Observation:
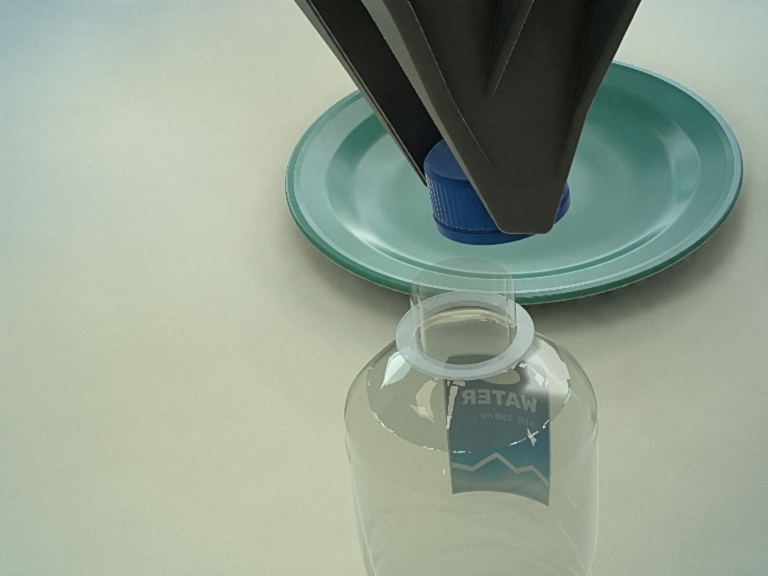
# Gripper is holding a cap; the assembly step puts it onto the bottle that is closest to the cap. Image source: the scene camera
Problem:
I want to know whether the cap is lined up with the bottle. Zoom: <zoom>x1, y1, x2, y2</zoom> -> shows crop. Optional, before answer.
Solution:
<zoom>340, 80, 670, 410</zoom>
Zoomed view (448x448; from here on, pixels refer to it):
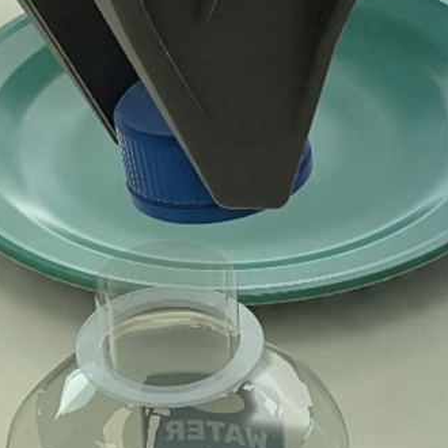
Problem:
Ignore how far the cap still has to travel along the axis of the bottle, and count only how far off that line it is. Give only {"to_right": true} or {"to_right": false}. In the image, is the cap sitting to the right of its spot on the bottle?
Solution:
{"to_right": true}
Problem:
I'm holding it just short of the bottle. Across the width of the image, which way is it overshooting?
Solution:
To the right.
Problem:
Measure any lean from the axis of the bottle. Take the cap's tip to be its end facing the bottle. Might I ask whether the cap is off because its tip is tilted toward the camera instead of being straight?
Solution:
Yes
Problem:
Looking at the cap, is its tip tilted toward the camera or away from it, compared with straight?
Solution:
toward
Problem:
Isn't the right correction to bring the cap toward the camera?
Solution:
Yes
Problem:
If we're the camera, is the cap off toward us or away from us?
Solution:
away from us
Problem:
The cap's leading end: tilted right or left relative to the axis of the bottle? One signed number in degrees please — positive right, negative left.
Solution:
7
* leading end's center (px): (220, 177)
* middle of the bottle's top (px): (165, 283)
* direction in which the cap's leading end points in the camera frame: [0.21, 0.85, 0.49]
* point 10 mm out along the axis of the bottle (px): (162, 234)
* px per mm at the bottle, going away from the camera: 3.6
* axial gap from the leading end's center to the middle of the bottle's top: 19.9 mm
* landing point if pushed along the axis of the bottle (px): (225, 276)
